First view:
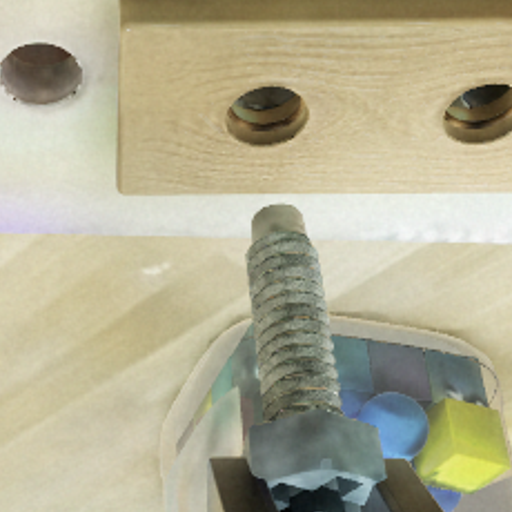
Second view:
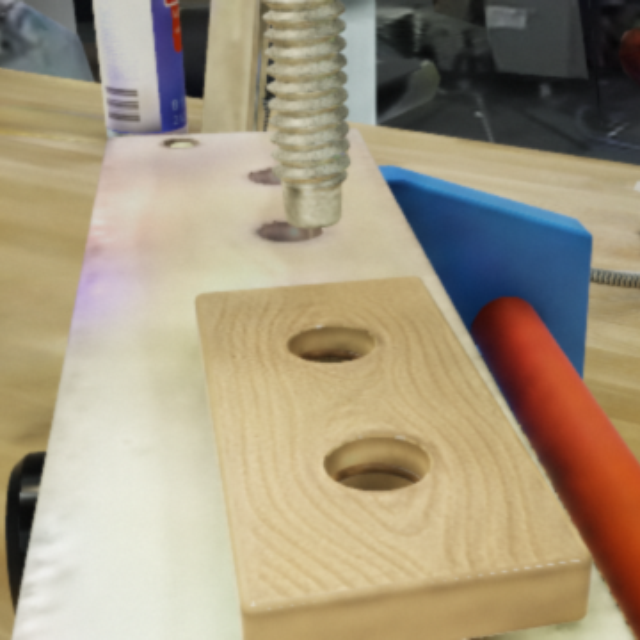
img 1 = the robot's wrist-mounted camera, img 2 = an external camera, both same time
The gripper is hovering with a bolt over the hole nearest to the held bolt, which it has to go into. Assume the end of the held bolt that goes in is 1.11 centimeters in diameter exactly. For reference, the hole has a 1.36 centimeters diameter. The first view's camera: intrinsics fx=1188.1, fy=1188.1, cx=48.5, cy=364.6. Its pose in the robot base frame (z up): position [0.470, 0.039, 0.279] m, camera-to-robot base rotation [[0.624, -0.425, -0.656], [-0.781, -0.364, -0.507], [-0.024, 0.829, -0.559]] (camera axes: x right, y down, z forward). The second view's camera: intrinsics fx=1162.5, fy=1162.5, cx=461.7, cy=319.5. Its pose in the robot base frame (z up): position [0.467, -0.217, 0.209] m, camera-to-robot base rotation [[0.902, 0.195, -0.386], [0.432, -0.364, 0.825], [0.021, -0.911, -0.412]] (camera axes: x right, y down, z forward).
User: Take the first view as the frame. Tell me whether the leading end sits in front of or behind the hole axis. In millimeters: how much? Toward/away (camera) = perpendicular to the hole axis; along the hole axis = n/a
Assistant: behind, 2.3 mm
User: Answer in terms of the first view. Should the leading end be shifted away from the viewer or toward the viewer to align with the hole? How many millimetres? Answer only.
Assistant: toward, 2.3 mm
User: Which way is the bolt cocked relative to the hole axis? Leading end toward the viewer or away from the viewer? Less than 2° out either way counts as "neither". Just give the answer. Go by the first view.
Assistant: neither
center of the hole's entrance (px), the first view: [266, 117]
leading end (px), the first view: [276, 218]
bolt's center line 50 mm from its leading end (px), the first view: [312, 496]
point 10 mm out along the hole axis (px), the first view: [271, 161]
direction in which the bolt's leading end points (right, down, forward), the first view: [0.00, -0.84, 0.55]
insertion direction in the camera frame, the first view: [0.02, -0.83, 0.56]
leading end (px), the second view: [313, 220]
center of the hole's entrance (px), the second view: [332, 342]
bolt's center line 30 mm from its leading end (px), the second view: [303, 15]
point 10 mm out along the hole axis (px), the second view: [330, 283]
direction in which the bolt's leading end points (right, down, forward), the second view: [-0.01, 0.90, 0.43]
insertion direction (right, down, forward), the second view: [-0.02, 0.91, 0.41]
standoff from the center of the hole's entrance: 20.5 mm
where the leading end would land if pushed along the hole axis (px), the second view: [317, 344]
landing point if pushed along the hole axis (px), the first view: [266, 127]
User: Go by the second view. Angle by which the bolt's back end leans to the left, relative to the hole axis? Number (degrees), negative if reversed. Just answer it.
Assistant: 0.7
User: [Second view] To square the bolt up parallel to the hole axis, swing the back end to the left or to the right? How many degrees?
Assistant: right, 0.7°
